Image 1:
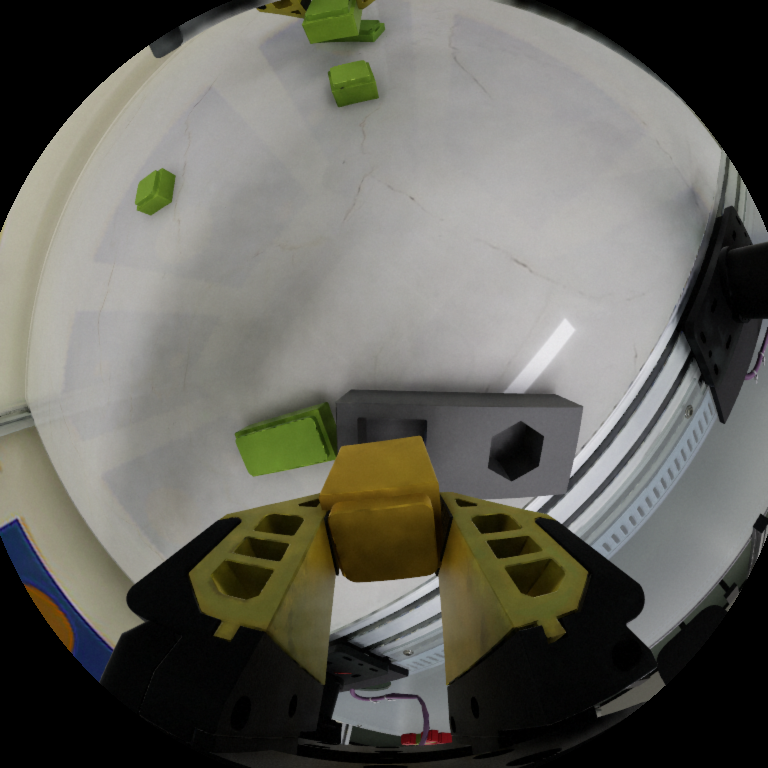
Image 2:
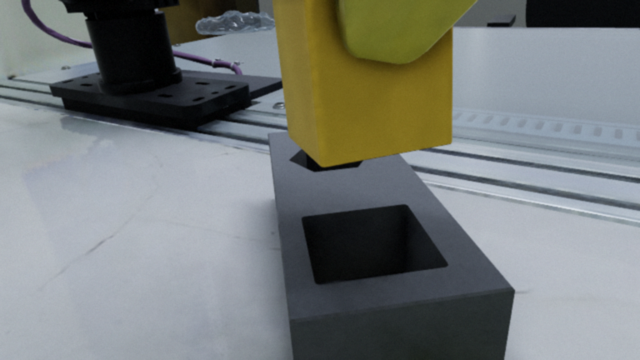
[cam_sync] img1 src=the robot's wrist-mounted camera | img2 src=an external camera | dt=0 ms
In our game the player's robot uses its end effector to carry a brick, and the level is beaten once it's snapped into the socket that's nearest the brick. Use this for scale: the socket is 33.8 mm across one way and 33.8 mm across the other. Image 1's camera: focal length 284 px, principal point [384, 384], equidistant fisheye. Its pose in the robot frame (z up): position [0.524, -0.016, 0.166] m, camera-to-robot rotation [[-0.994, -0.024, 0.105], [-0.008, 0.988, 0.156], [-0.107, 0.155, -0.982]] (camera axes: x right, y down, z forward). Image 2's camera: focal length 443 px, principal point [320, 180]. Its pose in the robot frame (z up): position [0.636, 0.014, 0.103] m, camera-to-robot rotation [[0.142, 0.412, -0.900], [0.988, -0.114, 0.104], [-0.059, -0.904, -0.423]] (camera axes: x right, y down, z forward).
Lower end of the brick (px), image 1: [386, 477]
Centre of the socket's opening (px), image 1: [391, 451]
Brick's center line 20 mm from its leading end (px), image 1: [386, 503]
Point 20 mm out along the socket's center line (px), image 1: [387, 468]
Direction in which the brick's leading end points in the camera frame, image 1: [0.01, -0.13, 0.99]
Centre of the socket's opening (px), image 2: [367, 239]
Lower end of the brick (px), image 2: [363, 139]
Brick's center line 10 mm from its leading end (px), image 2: [360, 100]
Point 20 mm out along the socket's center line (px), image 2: [366, 173]
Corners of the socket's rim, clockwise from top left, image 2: [300, 216], [406, 203], [450, 266], [315, 285]
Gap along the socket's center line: 29.2 mm
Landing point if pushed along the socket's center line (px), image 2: [365, 238]
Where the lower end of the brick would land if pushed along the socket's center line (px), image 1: [392, 450]
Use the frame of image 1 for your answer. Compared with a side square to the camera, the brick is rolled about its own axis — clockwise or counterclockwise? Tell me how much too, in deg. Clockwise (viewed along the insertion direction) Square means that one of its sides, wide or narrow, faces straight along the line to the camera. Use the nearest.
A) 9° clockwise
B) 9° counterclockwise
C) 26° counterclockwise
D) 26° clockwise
B
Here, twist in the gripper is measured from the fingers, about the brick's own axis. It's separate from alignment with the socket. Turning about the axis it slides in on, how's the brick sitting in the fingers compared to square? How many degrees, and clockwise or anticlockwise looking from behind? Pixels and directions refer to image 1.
10 degrees anticlockwise
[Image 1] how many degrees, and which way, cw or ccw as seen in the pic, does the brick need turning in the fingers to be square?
10° cw
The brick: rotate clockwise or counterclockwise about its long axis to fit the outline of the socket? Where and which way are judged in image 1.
Clockwise
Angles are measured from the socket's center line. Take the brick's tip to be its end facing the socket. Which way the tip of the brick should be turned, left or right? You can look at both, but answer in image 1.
It should be turned to the right.
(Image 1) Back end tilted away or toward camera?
toward
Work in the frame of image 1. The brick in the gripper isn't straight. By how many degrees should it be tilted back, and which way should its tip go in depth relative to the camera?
2°, tip toward the camera
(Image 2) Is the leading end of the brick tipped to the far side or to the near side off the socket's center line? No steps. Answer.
Near side
